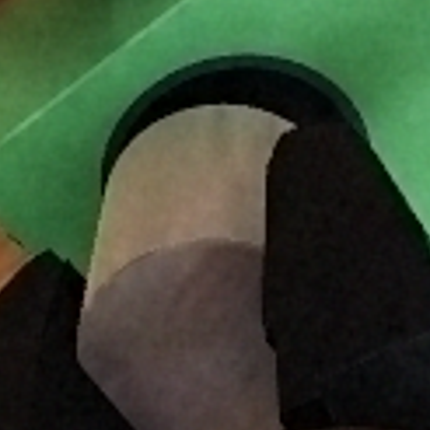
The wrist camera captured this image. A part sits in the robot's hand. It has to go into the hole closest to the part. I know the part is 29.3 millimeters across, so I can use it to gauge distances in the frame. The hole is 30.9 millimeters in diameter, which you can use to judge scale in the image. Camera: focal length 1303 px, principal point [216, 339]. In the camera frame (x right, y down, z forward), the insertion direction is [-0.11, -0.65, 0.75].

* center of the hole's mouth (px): [237, 176]
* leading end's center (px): [224, 211]
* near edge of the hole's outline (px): [216, 70]
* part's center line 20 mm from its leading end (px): [219, 304]
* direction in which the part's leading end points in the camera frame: [0.03, -0.59, 0.80]
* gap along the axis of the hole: 7.5 mm
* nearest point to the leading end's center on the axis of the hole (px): [244, 210]
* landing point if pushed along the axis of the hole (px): [217, 177]
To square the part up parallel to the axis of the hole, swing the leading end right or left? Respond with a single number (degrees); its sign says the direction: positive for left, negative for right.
7
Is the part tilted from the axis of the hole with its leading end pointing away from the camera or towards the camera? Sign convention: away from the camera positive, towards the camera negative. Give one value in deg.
6
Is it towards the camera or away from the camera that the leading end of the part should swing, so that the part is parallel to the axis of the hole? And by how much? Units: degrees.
towards, 6°
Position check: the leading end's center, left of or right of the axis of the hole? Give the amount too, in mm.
left, 2.4 mm
